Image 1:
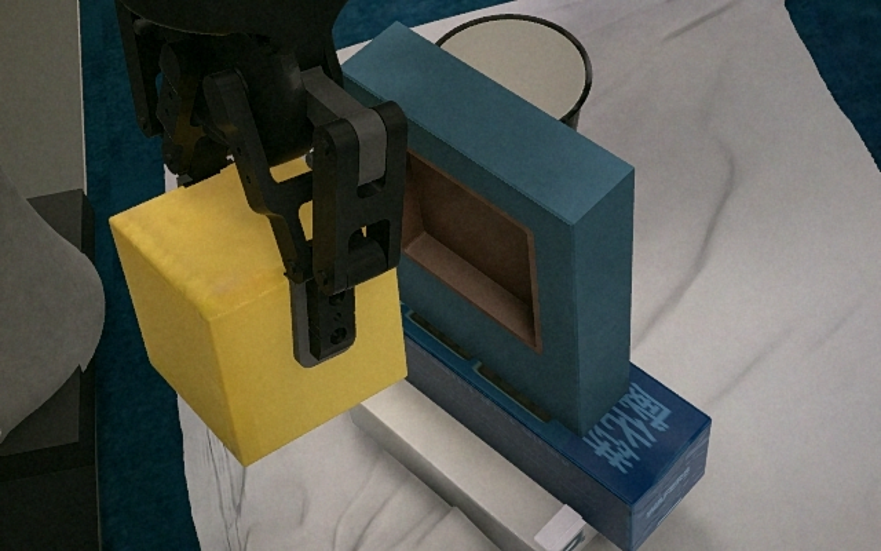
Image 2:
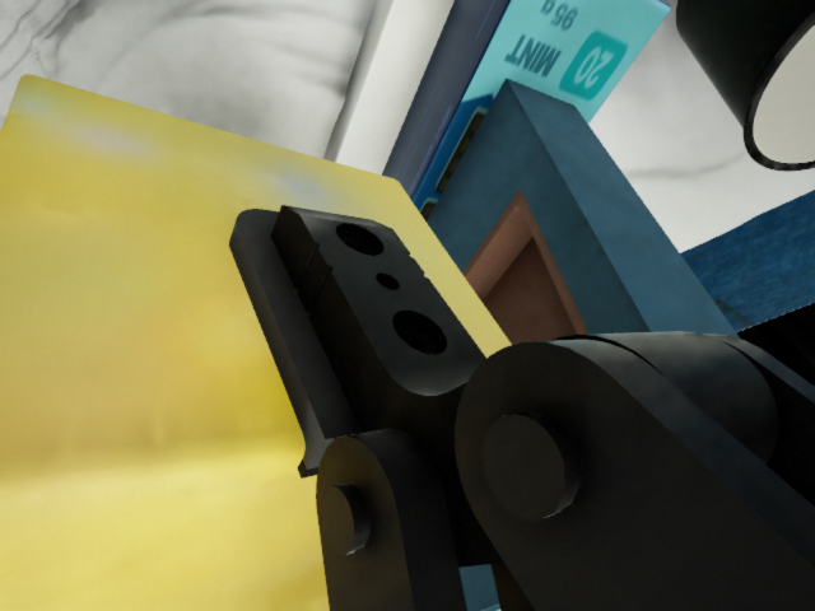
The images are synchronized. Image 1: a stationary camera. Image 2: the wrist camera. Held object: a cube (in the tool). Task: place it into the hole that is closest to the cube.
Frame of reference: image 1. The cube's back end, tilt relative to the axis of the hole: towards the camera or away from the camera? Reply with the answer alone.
towards

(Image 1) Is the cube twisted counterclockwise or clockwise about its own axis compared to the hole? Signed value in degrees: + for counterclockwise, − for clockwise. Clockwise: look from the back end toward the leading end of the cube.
+9

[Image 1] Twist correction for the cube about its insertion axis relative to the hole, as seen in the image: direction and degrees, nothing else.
clockwise 9°

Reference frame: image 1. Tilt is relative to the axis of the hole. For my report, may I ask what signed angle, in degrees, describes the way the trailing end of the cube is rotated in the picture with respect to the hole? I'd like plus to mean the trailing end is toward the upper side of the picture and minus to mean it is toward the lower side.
+12°

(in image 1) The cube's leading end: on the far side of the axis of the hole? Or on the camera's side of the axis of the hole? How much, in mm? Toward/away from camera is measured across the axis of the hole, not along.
7.5 mm to the camera's side
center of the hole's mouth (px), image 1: [458, 242]
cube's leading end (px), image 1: [345, 257]
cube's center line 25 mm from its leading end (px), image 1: [288, 287]
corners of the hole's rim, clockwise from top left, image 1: [376, 129], [526, 232], [536, 348], [402, 250]
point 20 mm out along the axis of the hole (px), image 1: [422, 274]
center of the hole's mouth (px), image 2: [485, 372]
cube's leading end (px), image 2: [388, 388]
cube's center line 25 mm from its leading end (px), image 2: [284, 389]
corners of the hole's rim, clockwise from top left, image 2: [518, 202], [620, 431], [454, 538], [418, 342]
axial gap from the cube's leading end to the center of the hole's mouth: 41.1 mm
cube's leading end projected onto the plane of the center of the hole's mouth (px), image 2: [532, 401]
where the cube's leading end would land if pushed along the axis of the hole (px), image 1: [423, 190]

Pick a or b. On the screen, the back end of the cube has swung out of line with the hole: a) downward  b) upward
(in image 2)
a

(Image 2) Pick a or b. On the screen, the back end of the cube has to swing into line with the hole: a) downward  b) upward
b
